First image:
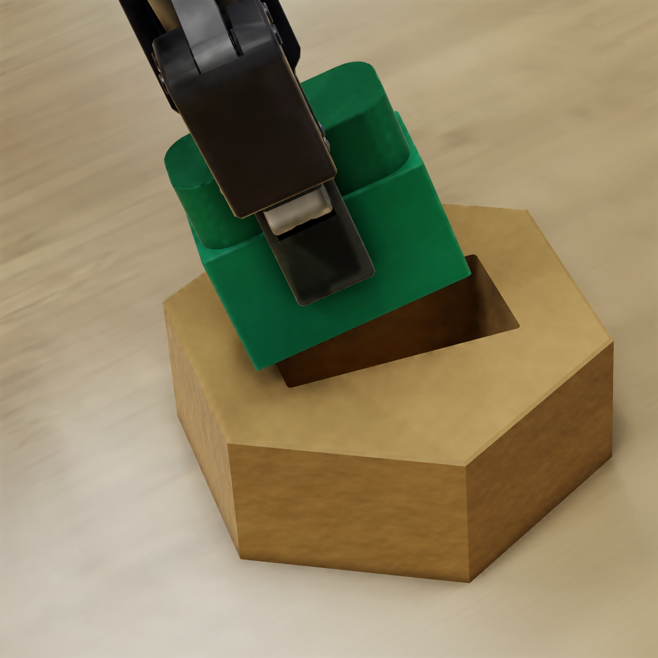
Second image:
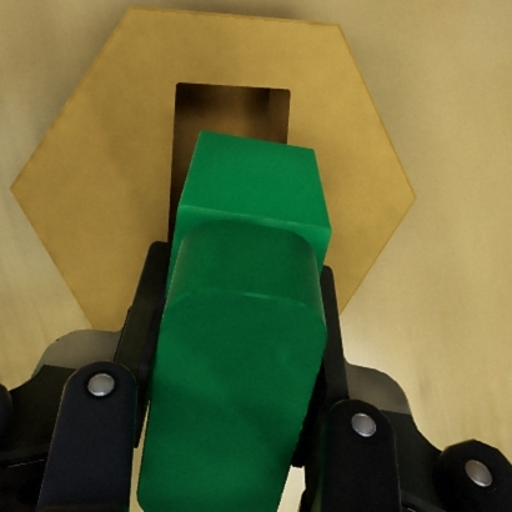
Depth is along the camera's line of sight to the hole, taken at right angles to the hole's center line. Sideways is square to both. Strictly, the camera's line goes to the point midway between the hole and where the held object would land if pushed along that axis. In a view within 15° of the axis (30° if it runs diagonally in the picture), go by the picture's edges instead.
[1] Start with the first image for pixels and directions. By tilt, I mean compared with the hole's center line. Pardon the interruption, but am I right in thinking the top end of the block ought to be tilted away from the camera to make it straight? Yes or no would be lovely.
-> No

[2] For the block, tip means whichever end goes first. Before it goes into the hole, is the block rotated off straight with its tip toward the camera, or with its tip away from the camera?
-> It's rotated with its tip toward the camera.

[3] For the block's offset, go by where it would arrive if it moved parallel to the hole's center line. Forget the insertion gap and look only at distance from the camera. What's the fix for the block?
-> Move it away from the camera.

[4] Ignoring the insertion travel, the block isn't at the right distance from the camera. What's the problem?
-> It's too close to the camera.

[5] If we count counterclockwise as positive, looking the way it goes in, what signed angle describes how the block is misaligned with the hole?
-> -5°

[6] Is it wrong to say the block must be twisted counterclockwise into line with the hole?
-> No

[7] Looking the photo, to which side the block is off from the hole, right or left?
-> Left

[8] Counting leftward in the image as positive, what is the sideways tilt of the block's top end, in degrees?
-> 18°
